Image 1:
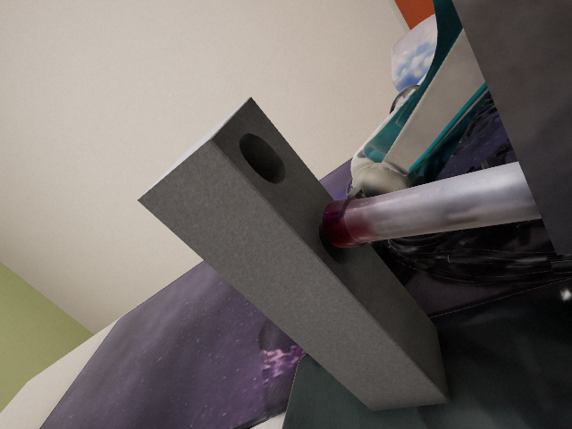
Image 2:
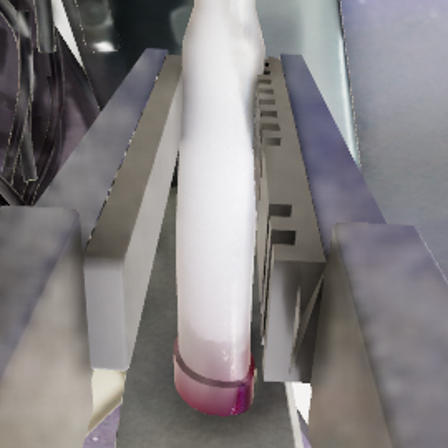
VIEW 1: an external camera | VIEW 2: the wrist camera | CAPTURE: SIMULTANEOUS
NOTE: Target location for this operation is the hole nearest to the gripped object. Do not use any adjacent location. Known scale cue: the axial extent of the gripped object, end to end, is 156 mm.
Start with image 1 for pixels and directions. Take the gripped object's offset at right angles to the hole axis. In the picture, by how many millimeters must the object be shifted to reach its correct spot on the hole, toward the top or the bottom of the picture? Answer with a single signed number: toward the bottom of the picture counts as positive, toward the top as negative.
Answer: +5 mm
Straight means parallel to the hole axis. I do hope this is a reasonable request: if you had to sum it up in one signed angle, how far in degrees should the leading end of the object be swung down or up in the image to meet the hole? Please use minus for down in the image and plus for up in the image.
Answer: -14°
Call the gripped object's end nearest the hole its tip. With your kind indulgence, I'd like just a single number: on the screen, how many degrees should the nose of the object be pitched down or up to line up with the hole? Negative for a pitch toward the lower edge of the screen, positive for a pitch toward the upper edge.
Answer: -14°
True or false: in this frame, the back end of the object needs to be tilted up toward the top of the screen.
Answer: True
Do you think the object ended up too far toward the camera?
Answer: Yes
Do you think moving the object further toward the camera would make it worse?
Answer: Yes
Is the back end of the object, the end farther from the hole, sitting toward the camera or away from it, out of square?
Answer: Toward the camera
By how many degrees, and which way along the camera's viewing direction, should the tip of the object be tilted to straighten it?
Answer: 8° toward the camera
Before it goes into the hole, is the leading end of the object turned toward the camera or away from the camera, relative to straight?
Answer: away
